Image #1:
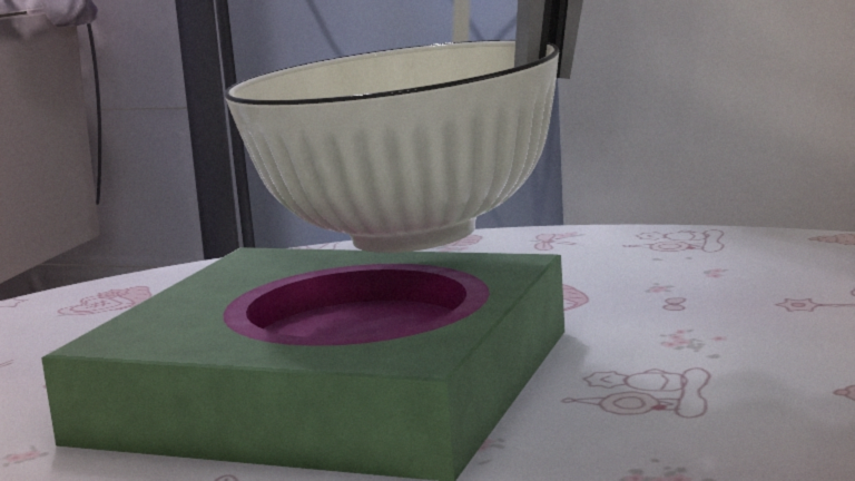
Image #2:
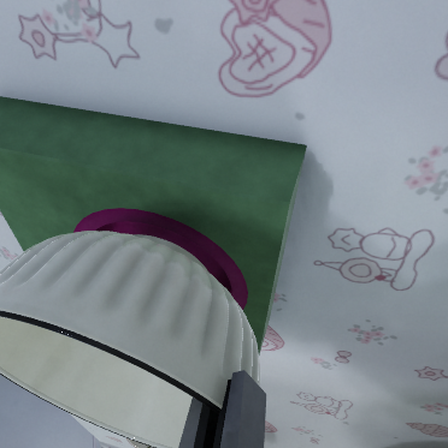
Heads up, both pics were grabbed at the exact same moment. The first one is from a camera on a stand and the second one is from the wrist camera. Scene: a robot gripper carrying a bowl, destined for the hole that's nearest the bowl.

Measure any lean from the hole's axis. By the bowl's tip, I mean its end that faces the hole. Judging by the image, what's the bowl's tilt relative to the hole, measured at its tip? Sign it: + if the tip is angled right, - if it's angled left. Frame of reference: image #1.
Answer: 3°
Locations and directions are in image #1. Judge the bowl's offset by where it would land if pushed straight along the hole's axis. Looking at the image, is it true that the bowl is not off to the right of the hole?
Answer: No
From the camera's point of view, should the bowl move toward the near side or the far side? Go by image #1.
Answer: Toward the near side.
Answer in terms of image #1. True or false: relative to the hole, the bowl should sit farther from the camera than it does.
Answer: False
